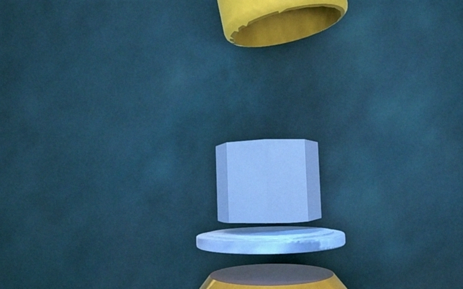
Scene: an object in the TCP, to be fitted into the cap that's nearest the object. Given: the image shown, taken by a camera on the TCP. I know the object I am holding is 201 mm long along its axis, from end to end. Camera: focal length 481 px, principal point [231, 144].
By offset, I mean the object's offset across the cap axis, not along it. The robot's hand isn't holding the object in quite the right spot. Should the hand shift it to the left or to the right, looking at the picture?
It should shift it to the right.
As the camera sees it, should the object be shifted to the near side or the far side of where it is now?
the near side
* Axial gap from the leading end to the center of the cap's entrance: 25.5 mm
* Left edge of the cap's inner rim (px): [233, 40]
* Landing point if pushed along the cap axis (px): [244, 40]
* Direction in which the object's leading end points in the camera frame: [-0.03, -1.00, 0.09]
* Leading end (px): [266, 144]
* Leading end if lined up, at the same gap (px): [309, 134]
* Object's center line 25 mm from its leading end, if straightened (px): [288, 249]
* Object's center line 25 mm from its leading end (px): [270, 251]
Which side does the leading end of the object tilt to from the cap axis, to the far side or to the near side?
Far side
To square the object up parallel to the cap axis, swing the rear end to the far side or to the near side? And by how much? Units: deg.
Far side, 2.5°
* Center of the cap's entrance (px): [286, 28]
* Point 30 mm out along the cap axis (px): [314, 153]
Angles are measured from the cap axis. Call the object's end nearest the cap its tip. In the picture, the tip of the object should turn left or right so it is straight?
left
